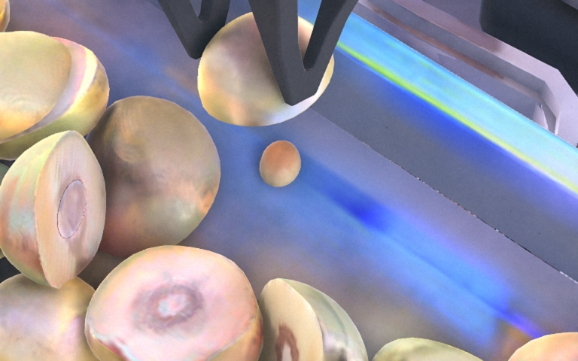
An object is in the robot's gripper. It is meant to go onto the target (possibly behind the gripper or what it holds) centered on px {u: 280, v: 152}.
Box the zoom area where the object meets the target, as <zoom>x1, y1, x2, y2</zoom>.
<zoom>170, 0, 410, 240</zoom>
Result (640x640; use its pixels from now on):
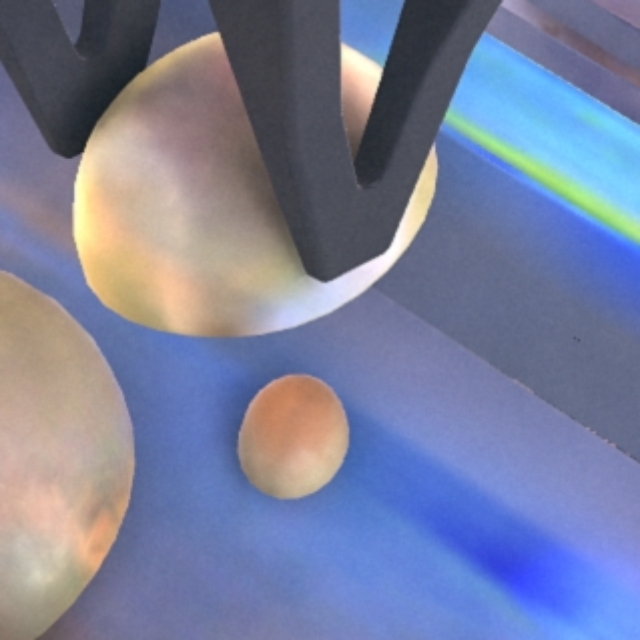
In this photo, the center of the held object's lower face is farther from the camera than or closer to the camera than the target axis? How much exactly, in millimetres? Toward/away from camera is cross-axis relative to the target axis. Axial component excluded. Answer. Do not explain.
1.8 mm closer
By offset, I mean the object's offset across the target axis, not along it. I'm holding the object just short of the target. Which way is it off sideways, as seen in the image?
Left.
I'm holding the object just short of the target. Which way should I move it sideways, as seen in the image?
Right.
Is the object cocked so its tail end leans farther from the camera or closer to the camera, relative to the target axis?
farther
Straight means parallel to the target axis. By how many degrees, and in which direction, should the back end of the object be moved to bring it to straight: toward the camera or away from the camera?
6.1°, toward the camera
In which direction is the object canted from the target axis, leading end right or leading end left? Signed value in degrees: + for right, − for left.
13.7
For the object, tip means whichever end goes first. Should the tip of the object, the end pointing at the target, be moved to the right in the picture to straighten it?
No
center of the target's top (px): [293, 407]
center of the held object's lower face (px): [257, 206]
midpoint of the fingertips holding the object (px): [216, 203]
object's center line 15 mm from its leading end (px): [231, 134]
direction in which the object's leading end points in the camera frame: [0.24, 0.65, 0.72]
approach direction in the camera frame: [0.01, 0.59, 0.80]
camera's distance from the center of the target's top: 63.7 cm
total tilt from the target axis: 14.9°
